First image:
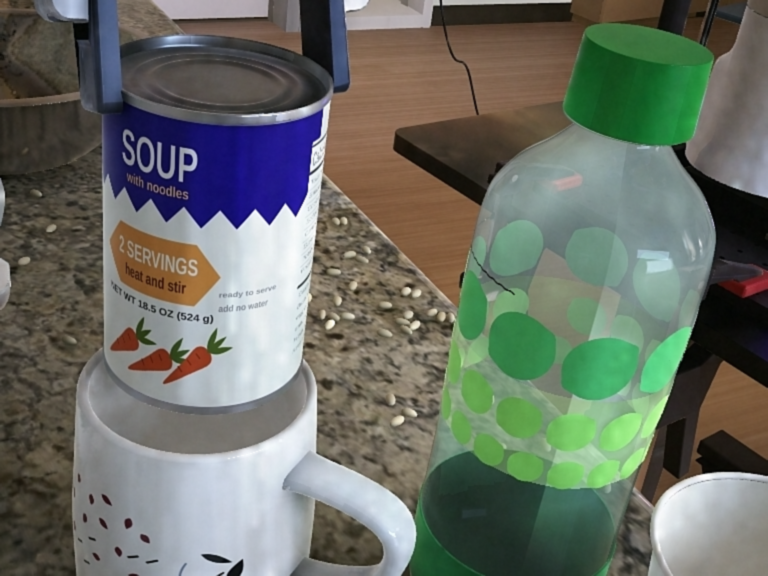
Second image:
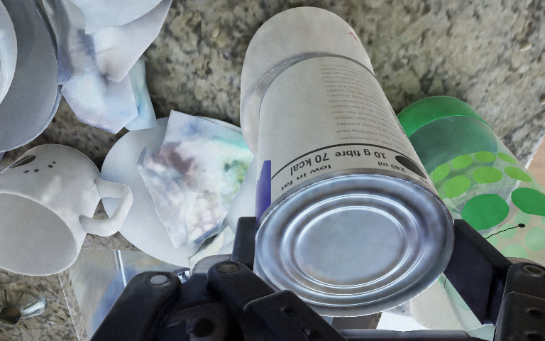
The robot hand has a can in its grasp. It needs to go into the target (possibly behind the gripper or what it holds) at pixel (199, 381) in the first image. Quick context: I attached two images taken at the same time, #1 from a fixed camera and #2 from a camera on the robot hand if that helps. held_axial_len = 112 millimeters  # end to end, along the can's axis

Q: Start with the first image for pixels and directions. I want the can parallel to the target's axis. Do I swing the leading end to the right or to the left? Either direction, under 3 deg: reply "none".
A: none
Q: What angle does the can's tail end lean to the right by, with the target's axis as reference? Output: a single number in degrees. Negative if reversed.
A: +1
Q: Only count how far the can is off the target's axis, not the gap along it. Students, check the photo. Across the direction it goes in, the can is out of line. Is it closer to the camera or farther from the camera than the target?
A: Farther
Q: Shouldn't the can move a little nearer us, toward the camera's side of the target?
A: Yes
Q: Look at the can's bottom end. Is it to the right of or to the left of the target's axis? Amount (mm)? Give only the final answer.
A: 2 mm right
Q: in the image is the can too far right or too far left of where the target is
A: too far right
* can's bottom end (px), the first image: (204, 353)
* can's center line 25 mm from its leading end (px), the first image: (207, 298)
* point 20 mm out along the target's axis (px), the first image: (200, 337)
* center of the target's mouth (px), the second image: (311, 122)
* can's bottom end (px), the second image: (321, 115)
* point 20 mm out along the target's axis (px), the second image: (313, 138)
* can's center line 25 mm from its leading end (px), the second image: (326, 136)
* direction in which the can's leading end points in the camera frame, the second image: [0.00, -0.57, 0.82]
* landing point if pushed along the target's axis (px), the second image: (320, 110)
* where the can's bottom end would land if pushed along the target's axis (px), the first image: (204, 367)
